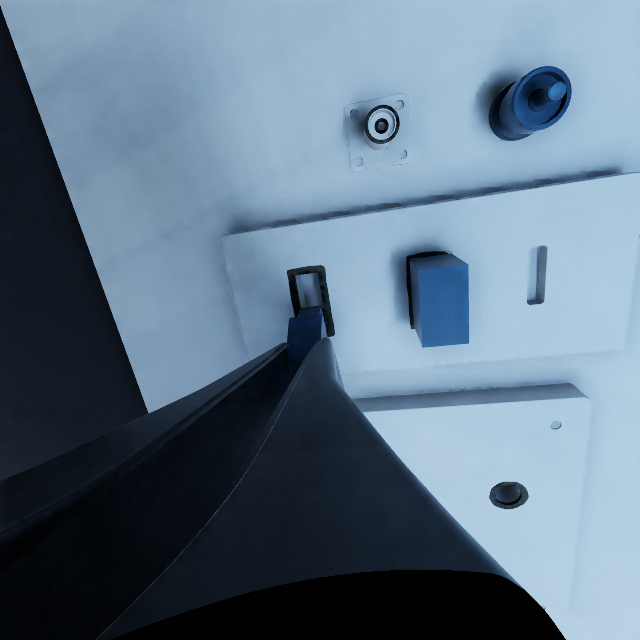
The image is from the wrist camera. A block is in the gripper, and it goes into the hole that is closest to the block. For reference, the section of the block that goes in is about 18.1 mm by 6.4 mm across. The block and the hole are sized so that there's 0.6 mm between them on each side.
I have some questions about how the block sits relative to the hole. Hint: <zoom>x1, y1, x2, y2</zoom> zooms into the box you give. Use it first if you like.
<zoom>220, 250, 390, 420</zoom>
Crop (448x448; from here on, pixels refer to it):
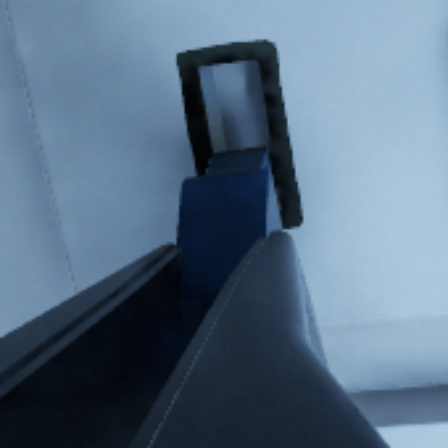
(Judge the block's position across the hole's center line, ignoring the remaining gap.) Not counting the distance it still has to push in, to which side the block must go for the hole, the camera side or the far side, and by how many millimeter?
To the camera side, 7.4 mm.
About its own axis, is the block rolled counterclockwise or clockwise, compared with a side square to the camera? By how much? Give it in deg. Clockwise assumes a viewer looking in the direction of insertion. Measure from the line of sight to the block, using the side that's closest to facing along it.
counterclockwise, 22°
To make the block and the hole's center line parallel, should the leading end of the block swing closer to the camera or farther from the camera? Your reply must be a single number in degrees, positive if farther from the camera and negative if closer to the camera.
4
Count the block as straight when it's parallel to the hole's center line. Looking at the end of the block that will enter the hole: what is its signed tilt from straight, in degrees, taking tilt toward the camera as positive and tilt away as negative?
4°
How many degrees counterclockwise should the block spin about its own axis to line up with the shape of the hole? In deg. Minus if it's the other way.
-1
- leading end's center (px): (253, 219)
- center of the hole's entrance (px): (240, 141)
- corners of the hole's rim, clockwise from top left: (195, 66), (258, 58), (282, 213), (222, 219)
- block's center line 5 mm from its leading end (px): (249, 238)
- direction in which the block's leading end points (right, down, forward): [0.09, -0.41, 0.91]
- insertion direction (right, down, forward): [0.11, -0.34, 0.93]
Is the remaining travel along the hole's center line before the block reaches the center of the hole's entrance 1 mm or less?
no
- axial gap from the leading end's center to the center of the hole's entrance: 3.4 mm
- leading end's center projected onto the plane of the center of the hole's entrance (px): (256, 208)
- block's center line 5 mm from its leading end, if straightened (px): (248, 235)
